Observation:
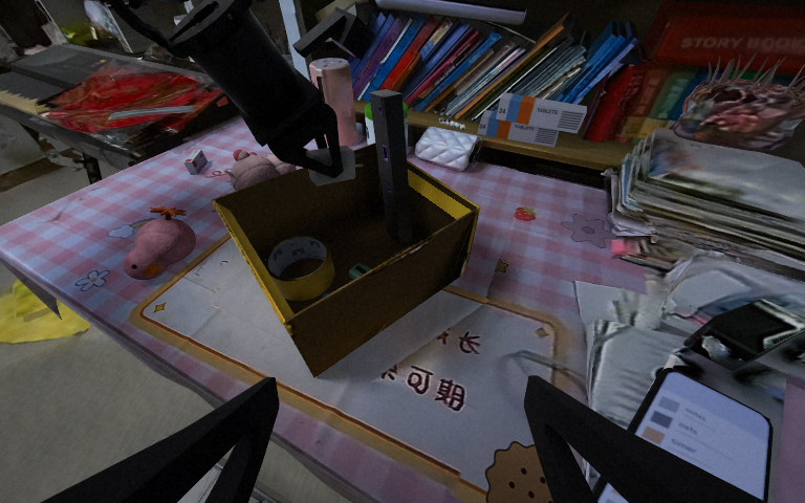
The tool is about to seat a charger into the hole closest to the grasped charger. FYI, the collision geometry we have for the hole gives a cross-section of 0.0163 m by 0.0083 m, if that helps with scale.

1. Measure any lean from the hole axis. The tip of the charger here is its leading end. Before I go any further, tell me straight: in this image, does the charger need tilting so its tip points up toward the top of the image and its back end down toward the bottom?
Yes

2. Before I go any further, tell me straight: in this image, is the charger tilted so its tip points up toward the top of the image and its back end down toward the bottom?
No

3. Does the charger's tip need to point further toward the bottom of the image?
No
